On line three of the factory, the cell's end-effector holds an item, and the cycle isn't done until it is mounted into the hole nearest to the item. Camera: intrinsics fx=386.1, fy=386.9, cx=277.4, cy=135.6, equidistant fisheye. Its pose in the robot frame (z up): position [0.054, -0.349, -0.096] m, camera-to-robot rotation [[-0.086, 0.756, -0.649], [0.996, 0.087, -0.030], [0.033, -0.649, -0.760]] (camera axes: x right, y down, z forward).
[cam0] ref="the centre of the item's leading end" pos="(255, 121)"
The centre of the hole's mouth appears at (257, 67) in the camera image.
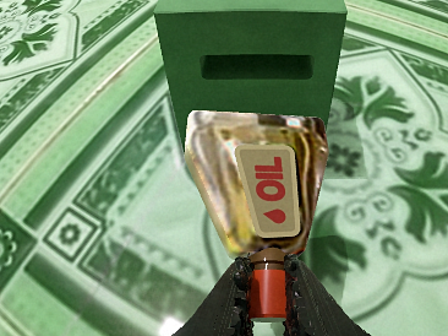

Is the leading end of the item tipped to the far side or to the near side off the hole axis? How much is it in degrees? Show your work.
If it were straight, the item would be seen about 47° from end-on
It's seen about 54° from end-on
Its tail end leans 54 - 47 = 7° to the far side, so its leading end points to the near side
Answer: near side, 7°
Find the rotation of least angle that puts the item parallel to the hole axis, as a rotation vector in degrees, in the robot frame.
[1, -7, -5]
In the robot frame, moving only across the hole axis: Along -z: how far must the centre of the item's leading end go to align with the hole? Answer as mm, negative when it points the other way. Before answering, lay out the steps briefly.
Move right ≈ 0.2 mm, along [-0.12, 0.99, -0.01]
Move to the far side ≈ 7.9 mm, along [0.00, -0.01, -1.00]
z: 0.2 × -0.01 + 7.9 × -1.0 = -7.9 mm
Answer: 7.9
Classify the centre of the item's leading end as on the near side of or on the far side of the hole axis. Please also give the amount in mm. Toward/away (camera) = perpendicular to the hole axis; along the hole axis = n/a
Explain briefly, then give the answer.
Leading end at (255, 121), hole at (257, 67)
Gap along the axis ≈ 36.3 mm
Pushed straight in, it lands at (256, 50)
Its miss has a component of 16.1 px to the near side
Scale that way ≈ 2.03 px/mm
Offset = 16.1 / 2.03 = 7.9 mm
Answer: near side, 7.9 mm
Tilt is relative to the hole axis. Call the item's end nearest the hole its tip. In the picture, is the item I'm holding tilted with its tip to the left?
Yes
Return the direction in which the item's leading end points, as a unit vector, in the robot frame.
[-0.97, -0.20, 0.12]
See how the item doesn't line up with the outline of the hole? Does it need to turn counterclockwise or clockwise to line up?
counterclockwise
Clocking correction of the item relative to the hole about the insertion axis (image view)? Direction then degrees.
CCW 11 deg
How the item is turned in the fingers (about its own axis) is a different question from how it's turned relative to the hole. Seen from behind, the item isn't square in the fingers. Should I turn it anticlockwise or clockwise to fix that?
anticlockwise
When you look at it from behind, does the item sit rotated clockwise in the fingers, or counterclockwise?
clockwise
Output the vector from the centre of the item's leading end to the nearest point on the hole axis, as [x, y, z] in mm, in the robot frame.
[0.0, 0.1, -7.9]
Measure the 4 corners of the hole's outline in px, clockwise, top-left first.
(198, 54), (315, 54), (312, 79), (201, 79)
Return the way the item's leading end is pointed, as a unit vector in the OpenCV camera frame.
[-0.11, -0.83, 0.55]
